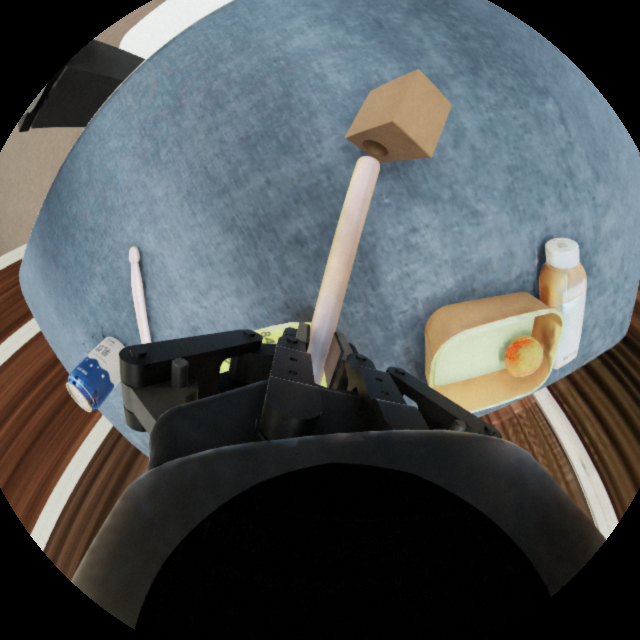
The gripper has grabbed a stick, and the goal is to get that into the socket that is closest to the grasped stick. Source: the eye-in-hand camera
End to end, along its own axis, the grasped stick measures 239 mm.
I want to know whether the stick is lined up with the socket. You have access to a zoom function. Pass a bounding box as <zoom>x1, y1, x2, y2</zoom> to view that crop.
<zoom>310, 110, 450, 250</zoom>
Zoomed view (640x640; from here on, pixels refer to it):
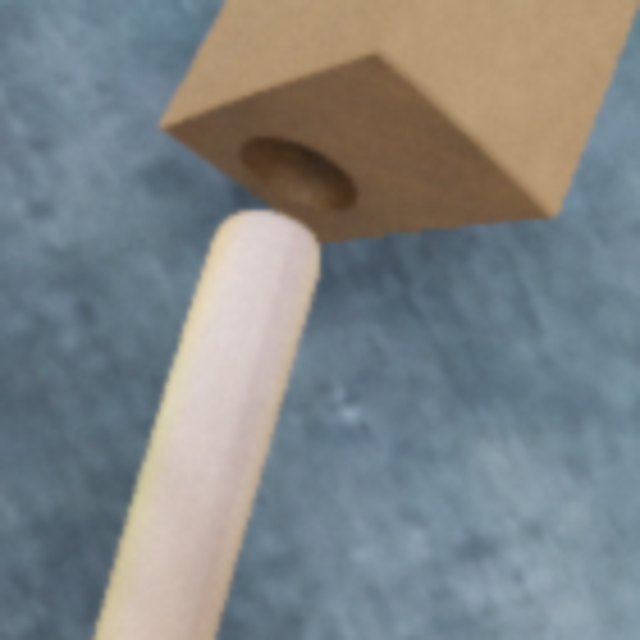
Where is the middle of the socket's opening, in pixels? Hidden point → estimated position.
(298, 174)
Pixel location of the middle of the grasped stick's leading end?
(274, 228)
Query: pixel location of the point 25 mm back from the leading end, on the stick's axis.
(232, 378)
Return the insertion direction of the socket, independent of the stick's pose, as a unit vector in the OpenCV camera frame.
[0.40, -0.88, -0.23]
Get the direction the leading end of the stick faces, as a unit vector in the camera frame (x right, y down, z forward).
[0.27, -0.95, -0.14]
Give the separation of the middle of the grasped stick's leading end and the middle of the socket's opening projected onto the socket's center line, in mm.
8.2
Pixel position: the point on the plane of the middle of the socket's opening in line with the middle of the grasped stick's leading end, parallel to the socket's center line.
(295, 184)
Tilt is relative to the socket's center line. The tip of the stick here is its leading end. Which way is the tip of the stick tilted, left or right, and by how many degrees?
Left, 8 degrees
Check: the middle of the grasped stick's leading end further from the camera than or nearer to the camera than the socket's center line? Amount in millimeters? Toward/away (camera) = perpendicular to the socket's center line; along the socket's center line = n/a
3.4 mm further
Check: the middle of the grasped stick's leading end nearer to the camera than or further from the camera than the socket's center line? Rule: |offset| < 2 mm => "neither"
further
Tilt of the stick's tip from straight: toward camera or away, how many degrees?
Away, 6°
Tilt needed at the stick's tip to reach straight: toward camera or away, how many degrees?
Toward, 6°
